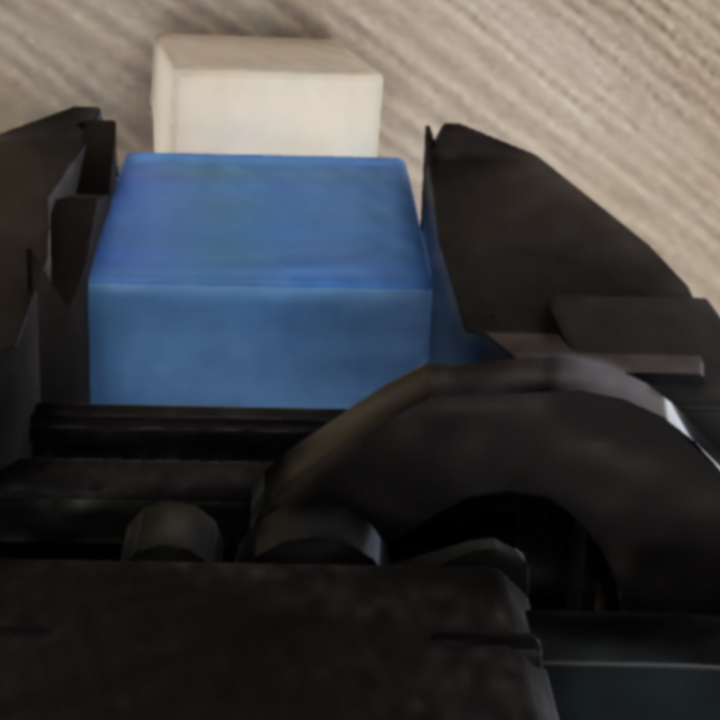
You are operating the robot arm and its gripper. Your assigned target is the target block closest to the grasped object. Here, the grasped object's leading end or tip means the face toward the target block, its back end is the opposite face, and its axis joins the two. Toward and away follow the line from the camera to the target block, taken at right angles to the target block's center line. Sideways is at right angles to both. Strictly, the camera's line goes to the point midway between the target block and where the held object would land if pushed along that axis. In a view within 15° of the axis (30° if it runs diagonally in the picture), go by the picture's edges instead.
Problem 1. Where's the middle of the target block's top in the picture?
[267, 282]
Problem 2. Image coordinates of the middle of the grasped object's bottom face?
[261, 402]
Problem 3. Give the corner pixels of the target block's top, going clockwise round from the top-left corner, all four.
[170, 66], [387, 72], [355, 481], [147, 491]
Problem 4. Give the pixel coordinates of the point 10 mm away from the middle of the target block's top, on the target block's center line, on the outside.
[280, 309]
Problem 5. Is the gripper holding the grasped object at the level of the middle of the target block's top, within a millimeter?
no
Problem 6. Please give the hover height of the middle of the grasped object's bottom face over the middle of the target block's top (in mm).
35.9
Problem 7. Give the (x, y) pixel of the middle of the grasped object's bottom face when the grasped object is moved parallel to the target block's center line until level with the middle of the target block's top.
[217, 282]
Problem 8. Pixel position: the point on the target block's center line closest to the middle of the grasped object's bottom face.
[324, 400]
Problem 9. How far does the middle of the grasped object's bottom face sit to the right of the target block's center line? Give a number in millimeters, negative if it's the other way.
-6.3
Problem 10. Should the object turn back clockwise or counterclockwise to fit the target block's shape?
clockwise
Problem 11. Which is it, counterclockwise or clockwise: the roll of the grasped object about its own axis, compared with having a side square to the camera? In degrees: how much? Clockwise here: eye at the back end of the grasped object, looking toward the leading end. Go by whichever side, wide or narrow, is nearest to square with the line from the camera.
1.5° counterclockwise
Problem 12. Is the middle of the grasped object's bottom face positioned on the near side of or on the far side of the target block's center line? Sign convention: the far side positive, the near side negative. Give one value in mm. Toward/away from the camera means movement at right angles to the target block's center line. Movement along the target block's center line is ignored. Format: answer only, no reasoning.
-3.0
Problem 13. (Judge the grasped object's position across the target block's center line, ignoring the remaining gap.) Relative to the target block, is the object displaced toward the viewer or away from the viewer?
Toward the viewer
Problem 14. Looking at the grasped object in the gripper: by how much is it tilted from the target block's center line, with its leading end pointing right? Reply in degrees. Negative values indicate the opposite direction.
13.4
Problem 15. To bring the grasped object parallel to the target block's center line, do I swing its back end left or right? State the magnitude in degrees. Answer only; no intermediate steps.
13.4° right
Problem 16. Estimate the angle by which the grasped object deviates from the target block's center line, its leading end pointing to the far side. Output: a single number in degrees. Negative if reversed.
-2.9
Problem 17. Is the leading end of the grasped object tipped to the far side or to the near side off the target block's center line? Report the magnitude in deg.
2.9° to the near side
